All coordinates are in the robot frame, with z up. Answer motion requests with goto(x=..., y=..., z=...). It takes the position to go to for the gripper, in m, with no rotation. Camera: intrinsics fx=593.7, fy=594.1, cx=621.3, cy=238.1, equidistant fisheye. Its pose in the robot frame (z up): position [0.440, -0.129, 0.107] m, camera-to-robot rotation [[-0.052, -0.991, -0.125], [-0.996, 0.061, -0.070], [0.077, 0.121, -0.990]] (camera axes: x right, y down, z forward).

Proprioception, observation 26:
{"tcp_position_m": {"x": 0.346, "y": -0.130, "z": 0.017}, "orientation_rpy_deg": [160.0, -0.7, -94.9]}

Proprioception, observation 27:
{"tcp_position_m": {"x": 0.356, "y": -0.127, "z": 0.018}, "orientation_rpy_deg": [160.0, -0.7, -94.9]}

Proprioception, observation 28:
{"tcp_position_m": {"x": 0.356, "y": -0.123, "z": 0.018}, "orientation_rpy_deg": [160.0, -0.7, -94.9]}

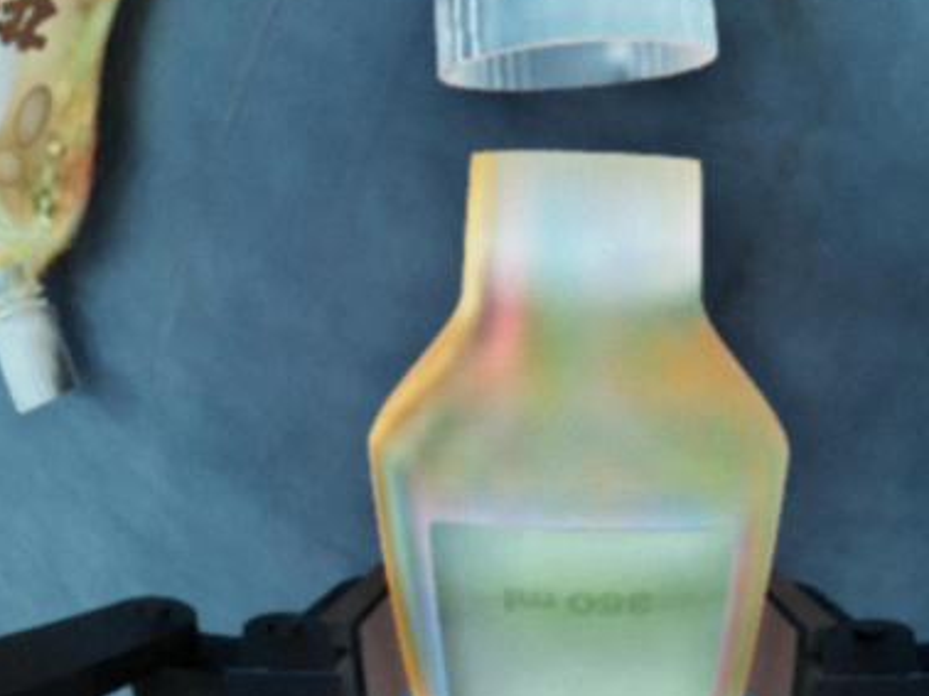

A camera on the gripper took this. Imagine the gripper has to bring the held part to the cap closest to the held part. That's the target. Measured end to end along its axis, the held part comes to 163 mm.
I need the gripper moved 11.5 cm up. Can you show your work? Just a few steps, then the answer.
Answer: Now at {"x": 0.356, "y": -0.123, "z": 0.018}
Move by {"x": 0.000, "y": 0.000, "z": 0.115}
x: 0.356 + 0.000 = 0.356
y: -0.123 + 0.000 = -0.123
z: 0.018 + 0.115 = 0.133
=> goto(x=0.356, y=-0.123, z=0.133)
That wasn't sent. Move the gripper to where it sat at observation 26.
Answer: goto(x=0.346, y=-0.130, z=0.017)
